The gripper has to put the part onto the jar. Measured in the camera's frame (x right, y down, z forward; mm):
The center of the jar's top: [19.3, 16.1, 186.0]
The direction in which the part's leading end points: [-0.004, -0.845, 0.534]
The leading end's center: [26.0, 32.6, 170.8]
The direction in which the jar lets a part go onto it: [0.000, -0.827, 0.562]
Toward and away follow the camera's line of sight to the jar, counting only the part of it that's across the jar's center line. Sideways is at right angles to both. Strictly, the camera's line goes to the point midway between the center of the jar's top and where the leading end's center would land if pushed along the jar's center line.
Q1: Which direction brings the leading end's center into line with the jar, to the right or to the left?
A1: Left
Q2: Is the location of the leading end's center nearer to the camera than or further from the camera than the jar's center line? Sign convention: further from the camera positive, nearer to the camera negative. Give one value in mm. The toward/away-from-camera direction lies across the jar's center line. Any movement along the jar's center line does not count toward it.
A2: -2
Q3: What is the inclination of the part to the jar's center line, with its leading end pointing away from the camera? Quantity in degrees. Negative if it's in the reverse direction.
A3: -2
